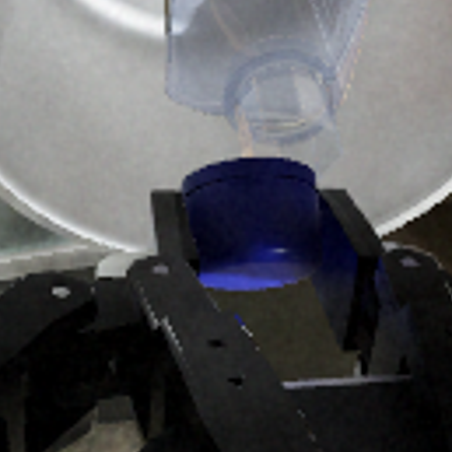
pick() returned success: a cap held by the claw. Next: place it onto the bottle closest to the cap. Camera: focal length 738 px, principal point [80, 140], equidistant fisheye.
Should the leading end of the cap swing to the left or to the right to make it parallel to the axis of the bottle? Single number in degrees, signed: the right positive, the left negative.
-3

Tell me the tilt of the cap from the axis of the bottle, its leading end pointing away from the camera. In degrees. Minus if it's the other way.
-21

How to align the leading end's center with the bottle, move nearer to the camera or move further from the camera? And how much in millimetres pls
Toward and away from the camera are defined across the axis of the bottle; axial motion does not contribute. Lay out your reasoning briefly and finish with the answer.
Leading end at [248, 184], bottle at [294, 154]
Gap along the axis ≈ 11.6 mm
Pushed straight on, it lands at [243, 148]
Its miss has a component of 14.9 px nearer to the camera
Scale that way ≈ 2.88 px/mm
Offset = 14.9 / 2.88 = 5.2 mm
Final answer: 5.2 mm further
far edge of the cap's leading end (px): [255, 206]
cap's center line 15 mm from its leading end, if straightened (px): [254, 234]
